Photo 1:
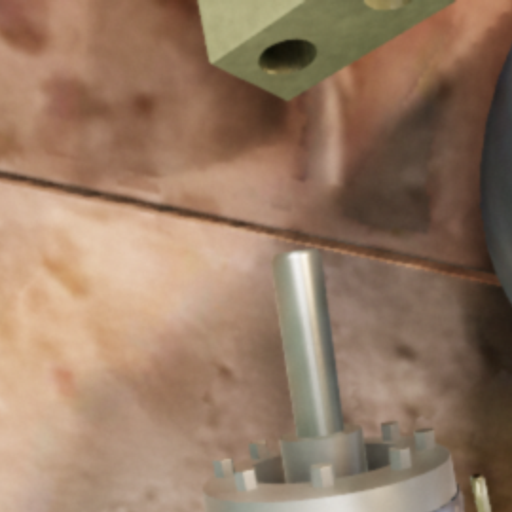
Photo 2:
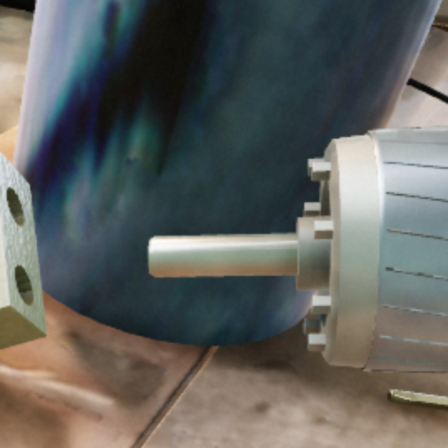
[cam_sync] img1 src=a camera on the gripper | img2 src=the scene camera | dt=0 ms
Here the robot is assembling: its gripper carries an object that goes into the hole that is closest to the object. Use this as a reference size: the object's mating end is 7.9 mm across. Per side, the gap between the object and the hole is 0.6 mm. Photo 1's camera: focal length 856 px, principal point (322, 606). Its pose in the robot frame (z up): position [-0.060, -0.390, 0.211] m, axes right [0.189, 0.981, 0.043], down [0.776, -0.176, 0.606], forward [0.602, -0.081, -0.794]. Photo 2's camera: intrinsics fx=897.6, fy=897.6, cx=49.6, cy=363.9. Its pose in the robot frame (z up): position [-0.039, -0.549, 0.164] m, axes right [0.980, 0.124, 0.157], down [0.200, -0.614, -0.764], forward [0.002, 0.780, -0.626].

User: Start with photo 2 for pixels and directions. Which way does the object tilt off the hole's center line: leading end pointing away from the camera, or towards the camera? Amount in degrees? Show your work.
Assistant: If it were straight, the object would be seen about 78° from end-on
It's seen about 84° from end-on
Its rear end leans 84 - 78 = 6° away from the camera, so its leading end points towards the camera
Answer: towards, 6°
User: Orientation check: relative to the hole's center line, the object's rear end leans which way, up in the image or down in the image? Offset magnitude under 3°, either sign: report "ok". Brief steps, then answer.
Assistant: Leading end at (150, 257)
50 mm back along its center line: (420, 251)
If it were straight, that would be at (415, 177)
The difference has a component of 73.8 px down in the image
At about 5.5 px/mm, that's 73.8 / 5.5 = 13.4 mm
Its rear end leans asin(13.4 / 50) = 16° that way, so its leading end points up in the image
Answer: down
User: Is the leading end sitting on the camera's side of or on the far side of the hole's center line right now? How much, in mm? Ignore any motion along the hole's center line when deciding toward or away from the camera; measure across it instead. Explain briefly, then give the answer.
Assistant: Photo 2: leading end at (150, 257), hole at (24, 285)
Photo 1: leading end at (294, 251), hole at (287, 57)
Let g be the gap along the axis, d the offset away from photo 2's camera, and s the offset downward in photo 2
s ≈ 1.8 mm
In photo 2 it looks 25.4 mm out along the axis: 0.94 g + 0.34 d = 25.4
In photo 1 it looks -4.2 mm across the axis (right is positive): 0.88 d - 0.48 s = -4.2
Solving: g = 28.4 mm, d = -3.8 mm
Answer: camera's side, 3.8 mm
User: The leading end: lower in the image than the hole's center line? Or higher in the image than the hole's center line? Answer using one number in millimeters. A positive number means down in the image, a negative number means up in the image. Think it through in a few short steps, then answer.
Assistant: Leading end at (150, 257), hole at (24, 285)
Gap along the axis ≈ 28.4 mm
Pushed straight in, it lands at (20, 295)
Its miss has a component of 8.8 px down in the image
Scale that way ≈ 4.78 px/mm
Offset = 8.8 / 4.78 = 1.8 mm
Answer: 1.8
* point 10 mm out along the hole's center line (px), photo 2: (67, 272)
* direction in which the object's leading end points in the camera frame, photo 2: [-0.98, -0.01, 0.22]
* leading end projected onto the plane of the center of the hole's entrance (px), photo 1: (260, 63)
